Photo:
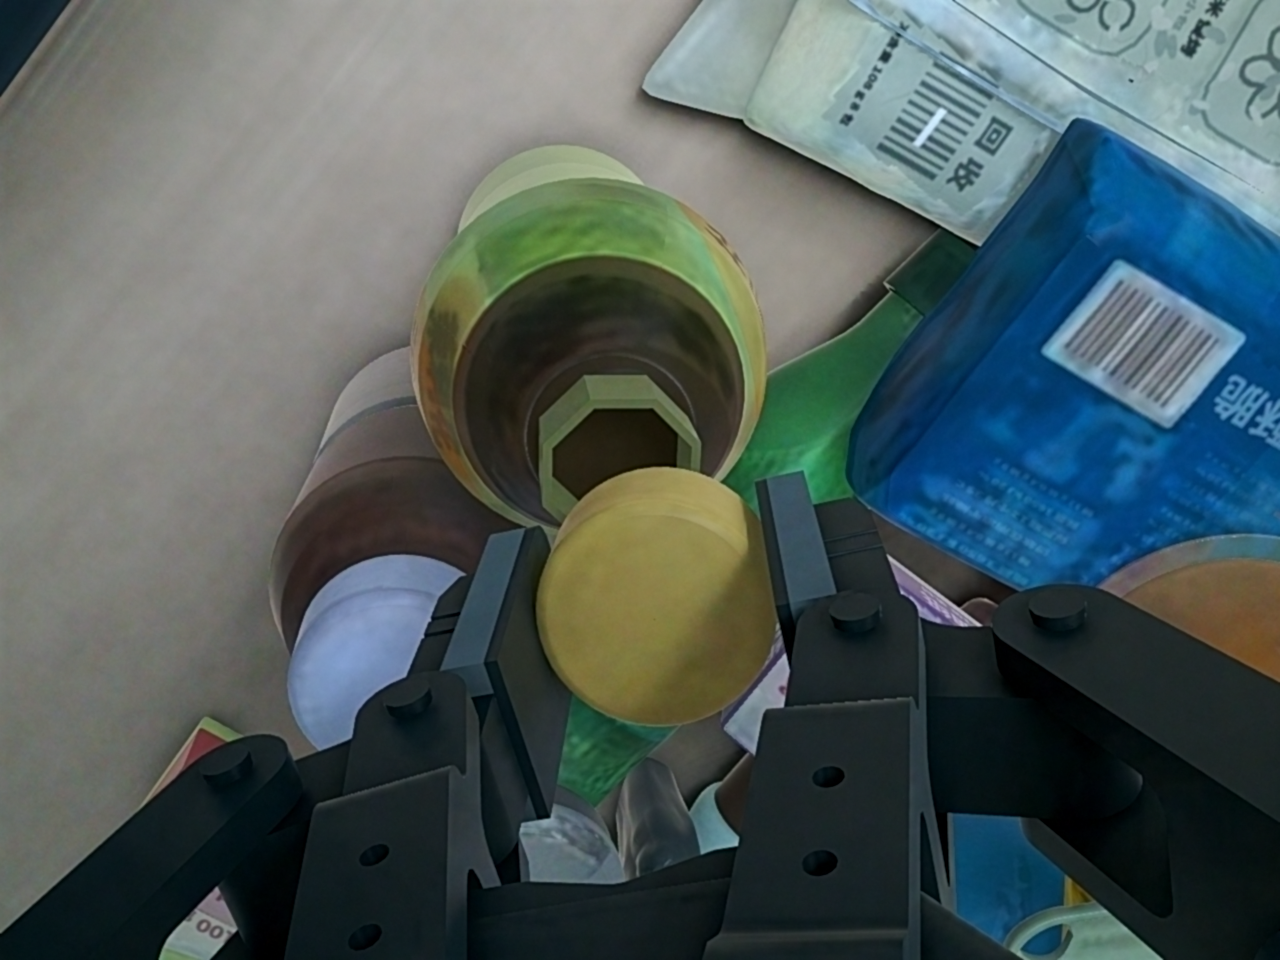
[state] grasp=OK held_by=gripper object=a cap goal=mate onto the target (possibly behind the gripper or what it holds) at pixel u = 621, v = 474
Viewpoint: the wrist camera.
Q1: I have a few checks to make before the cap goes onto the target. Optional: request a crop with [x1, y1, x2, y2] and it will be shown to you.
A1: [470, 310, 900, 740]
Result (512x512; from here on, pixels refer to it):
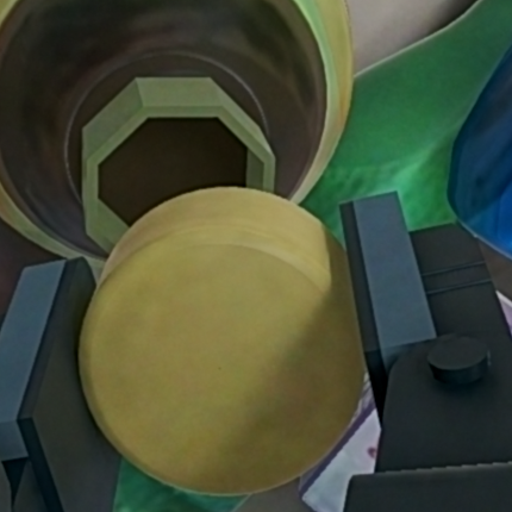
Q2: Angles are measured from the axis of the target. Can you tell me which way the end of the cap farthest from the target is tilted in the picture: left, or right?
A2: Left
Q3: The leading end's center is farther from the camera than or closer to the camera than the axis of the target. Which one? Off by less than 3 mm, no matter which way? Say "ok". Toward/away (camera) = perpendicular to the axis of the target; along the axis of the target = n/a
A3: Farther
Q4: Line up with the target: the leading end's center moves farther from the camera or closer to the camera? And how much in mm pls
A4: Closer, 7.7 mm
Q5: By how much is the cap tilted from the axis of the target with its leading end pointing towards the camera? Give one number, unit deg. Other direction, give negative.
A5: -9
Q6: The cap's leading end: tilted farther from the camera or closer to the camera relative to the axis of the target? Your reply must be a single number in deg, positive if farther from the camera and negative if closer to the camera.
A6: 9
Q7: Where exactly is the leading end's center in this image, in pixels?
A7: (230, 313)
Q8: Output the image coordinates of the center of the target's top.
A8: (180, 196)
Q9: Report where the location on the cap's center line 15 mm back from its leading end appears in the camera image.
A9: (221, 361)
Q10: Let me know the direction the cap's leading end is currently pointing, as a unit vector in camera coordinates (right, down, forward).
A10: [0.08, -0.26, 0.96]
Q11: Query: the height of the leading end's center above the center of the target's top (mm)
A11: 20.5 mm
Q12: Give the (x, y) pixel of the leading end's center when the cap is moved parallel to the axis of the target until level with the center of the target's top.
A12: (208, 245)
